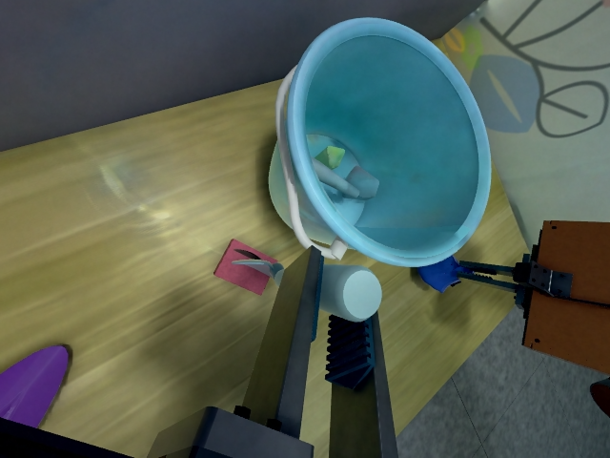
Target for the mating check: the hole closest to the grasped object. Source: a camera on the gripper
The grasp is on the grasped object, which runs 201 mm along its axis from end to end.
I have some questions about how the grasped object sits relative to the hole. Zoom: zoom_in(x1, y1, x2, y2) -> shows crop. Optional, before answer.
zoom_in(210, 210, 310, 310)
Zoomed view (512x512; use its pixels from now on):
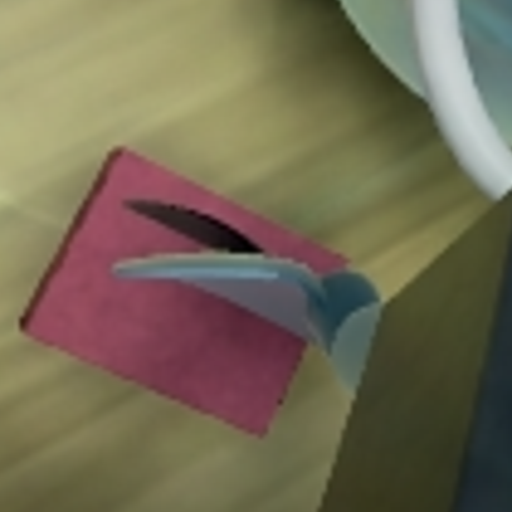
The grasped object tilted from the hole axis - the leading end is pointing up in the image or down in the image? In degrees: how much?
Down, 3.6°
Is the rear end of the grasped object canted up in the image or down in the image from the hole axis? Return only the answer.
Up
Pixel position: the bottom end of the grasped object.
(237, 300)
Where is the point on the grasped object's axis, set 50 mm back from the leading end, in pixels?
(295, 305)
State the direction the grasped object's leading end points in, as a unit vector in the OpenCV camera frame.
[-0.40, 0.13, 0.91]
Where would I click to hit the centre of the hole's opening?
(214, 233)
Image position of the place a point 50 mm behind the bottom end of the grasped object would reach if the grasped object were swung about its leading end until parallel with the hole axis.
(289, 323)
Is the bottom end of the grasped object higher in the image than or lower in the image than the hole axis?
Lower
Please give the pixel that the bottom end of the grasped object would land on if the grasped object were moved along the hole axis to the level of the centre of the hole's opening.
(216, 292)
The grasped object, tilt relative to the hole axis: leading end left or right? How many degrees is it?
Left, 1.4°
